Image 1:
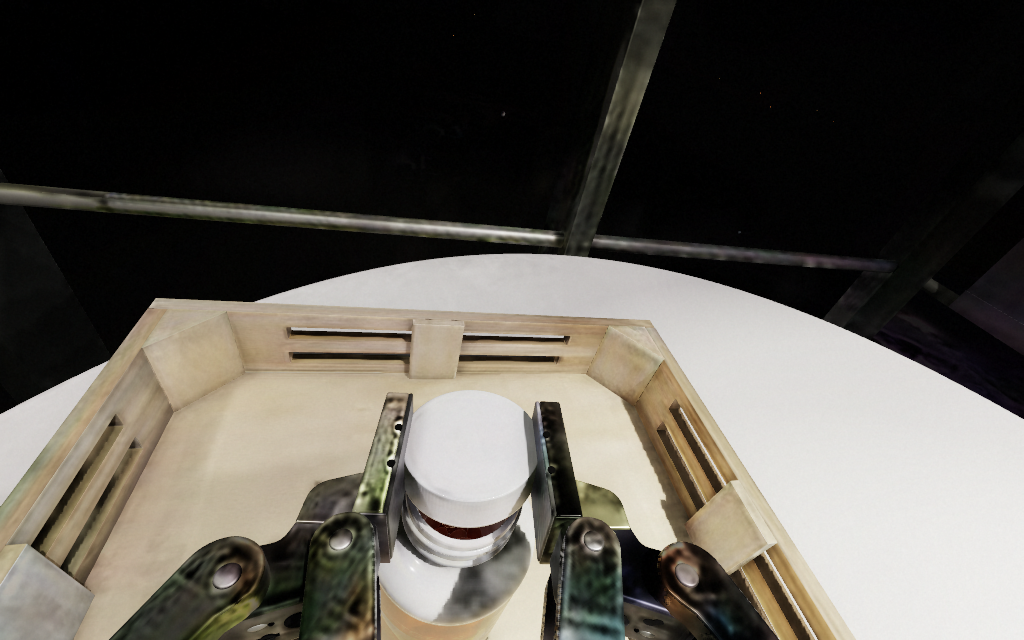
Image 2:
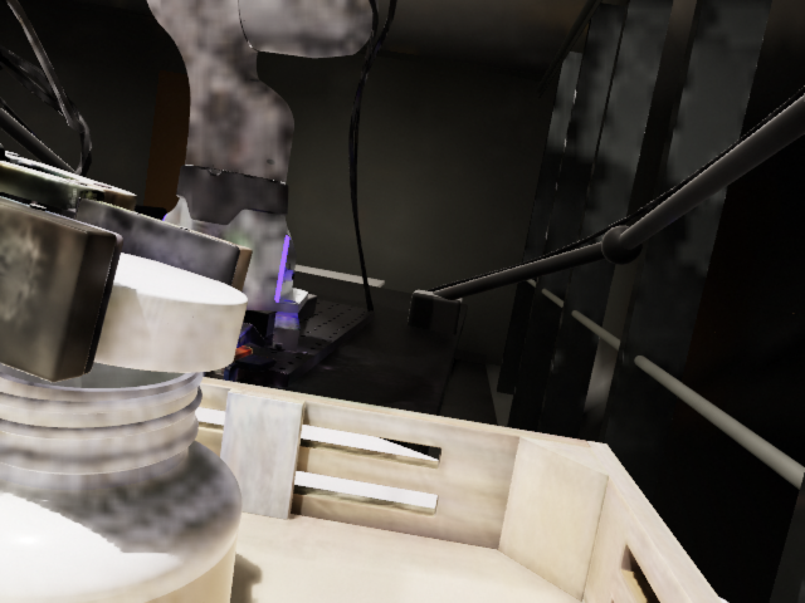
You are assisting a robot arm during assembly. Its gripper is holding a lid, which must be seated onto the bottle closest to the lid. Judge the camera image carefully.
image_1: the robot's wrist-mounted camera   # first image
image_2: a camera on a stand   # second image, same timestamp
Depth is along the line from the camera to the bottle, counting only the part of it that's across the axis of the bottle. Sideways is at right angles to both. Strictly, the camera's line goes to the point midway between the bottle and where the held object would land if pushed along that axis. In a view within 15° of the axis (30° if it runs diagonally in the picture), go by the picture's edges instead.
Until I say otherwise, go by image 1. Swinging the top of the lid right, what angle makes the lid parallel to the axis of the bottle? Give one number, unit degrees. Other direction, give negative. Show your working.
Leading end at [470, 463]
10 mm back along its center line: [472, 441]
If it were straight, that would be at [475, 445]
The difference has a component of 3.8 px left
At about 3.5 px/mm, that's 3.8 / 3.5 = 1.1 mm
Its top leans asin(1.1 / 10) = 6° that way, so its leading end points right
=> 6
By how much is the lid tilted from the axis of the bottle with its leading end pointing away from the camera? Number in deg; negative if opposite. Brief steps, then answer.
If it were straight, the lid would be seen about 31° from end-on
It's seen about 37° from end-on
Its top leans 37 - 31 = 6° away from the camera, so its leading end points toward the camera
=> -6
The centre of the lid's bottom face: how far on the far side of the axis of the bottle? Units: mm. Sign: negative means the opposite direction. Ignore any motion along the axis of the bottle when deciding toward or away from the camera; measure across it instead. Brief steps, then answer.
Image 1: leading end at [470, 463], bottle at [465, 484]
Image 2: leading end at [118, 334], bottle at [99, 360]
Let g be the gap along the axis, d the offset away from image 1's camera, and s the offset to the right in image 1
s ≈ -0.4 mm
In image 1 it looks 5.8 mm out along the axis: 0.48 g + 0.88 d = 5.8
In image 2 it looks 4.7 mm out along the axis: 0.96 g - 0.2 d - 0.19 s = 4.7
Solving: g = 5.6 mm, d = 3.6 mm
=> 3.6
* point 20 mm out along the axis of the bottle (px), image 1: [475, 447]
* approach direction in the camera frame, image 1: [-0.20, 0.75, 0.63]
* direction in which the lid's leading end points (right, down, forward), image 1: [-0.11, 0.83, 0.54]
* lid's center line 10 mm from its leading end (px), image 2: [132, 279]
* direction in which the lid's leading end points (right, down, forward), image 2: [-0.28, 0.96, 0.08]
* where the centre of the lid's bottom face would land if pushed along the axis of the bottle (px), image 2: [115, 365]
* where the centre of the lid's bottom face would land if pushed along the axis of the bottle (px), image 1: [467, 473]
